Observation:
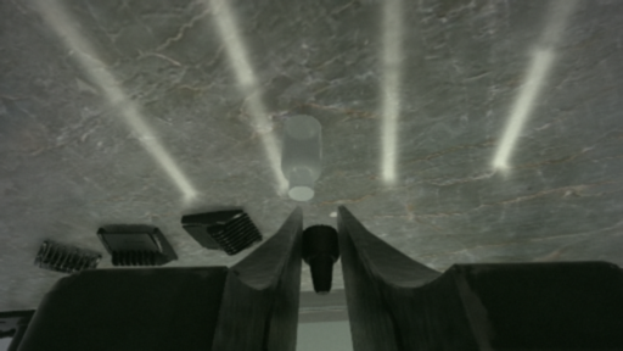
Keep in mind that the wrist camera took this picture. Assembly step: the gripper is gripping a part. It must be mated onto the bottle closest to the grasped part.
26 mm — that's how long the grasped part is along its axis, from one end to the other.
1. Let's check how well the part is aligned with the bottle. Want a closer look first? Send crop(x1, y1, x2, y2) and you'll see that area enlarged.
crop(230, 180, 390, 340)
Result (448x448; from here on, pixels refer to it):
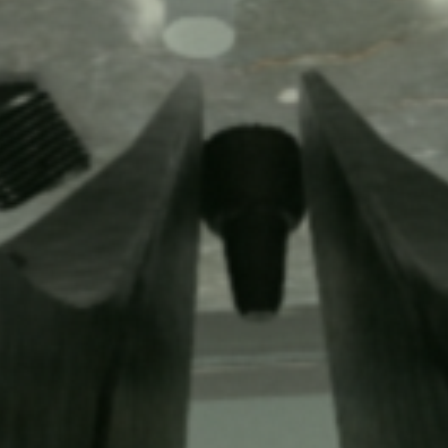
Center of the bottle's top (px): (198, 37)
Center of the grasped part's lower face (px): (250, 149)
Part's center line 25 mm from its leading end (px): (258, 313)
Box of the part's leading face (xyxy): [200, 123, 300, 174]
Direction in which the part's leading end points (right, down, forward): [-0.03, -0.77, 0.64]
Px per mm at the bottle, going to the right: 6.2
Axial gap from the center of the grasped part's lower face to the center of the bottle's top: 18.9 mm
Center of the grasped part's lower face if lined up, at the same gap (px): (196, 140)
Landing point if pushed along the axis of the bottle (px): (248, 47)
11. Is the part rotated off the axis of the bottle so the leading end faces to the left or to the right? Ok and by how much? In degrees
Left, 1.6°
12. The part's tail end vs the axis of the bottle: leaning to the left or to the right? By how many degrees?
Right, 1.6°
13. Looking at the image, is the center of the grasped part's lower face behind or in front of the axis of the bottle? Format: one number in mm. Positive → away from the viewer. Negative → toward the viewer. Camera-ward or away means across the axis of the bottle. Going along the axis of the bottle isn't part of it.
2.7
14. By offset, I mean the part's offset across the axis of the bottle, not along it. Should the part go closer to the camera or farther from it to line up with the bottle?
Closer
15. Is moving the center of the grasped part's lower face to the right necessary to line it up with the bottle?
No
